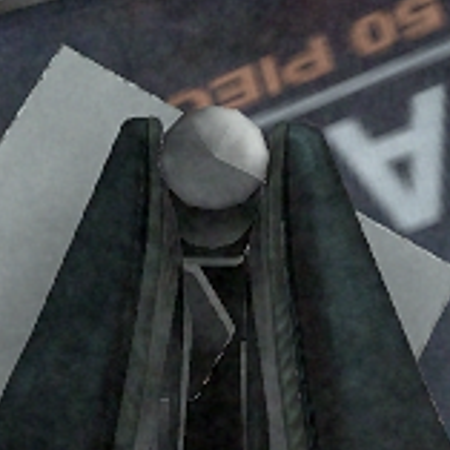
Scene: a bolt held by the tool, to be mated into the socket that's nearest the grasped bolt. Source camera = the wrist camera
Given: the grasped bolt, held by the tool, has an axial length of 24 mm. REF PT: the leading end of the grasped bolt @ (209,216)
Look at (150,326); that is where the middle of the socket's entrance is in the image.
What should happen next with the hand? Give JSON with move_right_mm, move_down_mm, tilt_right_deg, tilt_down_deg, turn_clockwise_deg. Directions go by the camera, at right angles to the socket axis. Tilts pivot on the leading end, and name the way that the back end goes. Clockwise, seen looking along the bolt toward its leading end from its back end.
{"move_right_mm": -6.1, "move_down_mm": 11.1, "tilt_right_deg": 0, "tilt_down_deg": 2, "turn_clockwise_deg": 0}
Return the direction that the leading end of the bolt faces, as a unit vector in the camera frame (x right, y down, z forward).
[-0.02, 0.20, 0.98]
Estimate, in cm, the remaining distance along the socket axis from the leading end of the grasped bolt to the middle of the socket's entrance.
Unclear from nearly end-on: roughly 0 to 0.4 cm. A look from the side would settle it.
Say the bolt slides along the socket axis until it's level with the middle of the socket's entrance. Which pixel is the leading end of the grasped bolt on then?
(209,220)
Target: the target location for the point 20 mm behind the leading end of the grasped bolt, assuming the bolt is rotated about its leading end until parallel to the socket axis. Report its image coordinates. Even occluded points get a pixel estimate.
(213,175)
